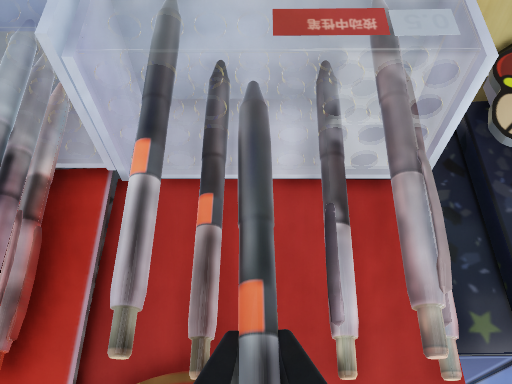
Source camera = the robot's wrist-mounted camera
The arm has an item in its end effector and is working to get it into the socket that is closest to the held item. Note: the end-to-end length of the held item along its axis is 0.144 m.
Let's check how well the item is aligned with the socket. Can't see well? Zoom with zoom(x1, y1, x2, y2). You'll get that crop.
zoom(180, 20, 300, 140)
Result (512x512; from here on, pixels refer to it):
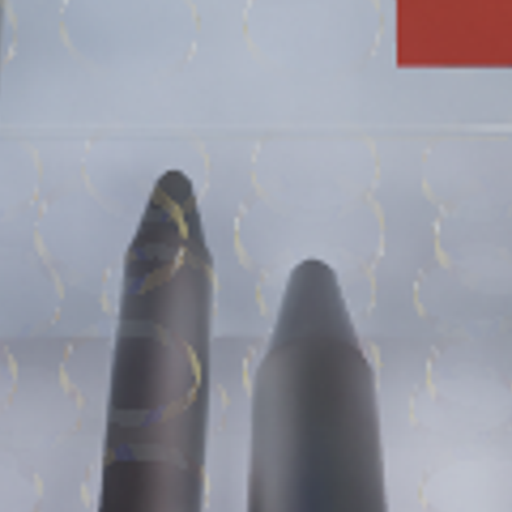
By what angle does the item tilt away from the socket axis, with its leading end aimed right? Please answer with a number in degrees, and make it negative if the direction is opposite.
-1
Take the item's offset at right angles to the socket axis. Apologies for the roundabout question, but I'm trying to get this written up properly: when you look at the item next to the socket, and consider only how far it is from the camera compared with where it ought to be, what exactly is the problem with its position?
It's too close to the camera
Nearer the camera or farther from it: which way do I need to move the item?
Farther from it.
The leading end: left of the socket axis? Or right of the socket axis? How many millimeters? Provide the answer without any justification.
right, 0.2 mm
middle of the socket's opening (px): x=309, y=241
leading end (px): x=312, y=268
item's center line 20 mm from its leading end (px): x=315, y=448
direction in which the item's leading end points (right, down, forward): [-0.02, -0.84, 0.54]
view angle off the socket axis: 43°
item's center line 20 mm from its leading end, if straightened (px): x=310, y=449
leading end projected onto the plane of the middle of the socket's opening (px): x=312, y=226
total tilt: 1°
